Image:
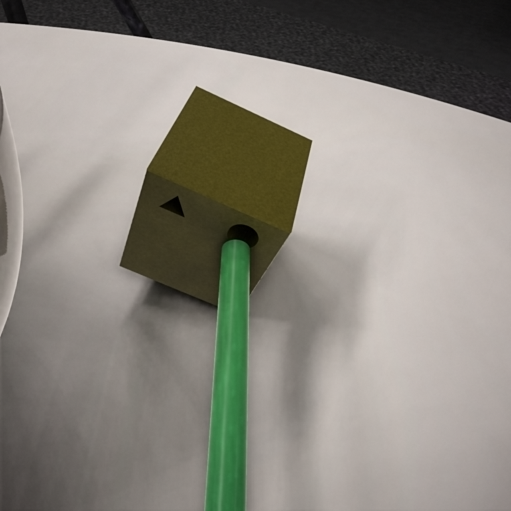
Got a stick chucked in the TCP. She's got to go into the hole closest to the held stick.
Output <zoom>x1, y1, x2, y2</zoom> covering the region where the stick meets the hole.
<zoom>180, 190, 330, 340</zoom>
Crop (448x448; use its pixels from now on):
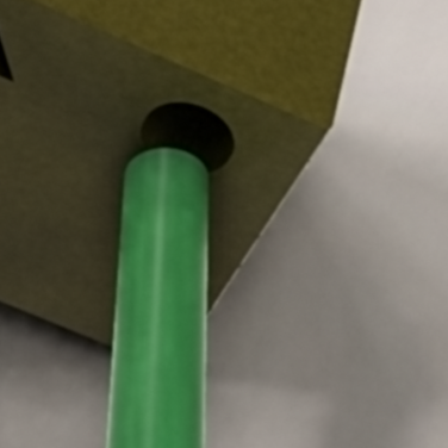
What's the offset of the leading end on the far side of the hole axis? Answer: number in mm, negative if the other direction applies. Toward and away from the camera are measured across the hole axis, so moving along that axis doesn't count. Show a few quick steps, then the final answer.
Leading end at (166, 177), hole at (187, 138)
Gap along the axis ≈ 1.0 mm
Pushed straight in, it lands at (168, 170)
Its miss has a component of 35.5 px away from the camera
Scale that way ≈ 7.28 px/mm
Offset = 35.5 / 7.28 = 4.9 mm
Answer: 4.9
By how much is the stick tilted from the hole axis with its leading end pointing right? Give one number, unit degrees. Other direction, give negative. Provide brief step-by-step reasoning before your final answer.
Leading end at (166, 177)
20 mm back along its center line: (158, 345)
If it were straight, that would be at (113, 338)
The difference has a component of 44.9 px right
At about 11.53 px/mm, that's 44.9 / 11.53 = 3.9 mm
Its tail end leans asin(3.9 / 20) = 11° that way, so its leading end points left
Answer: -11
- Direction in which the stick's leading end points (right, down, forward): [0.01, -0.74, 0.68]
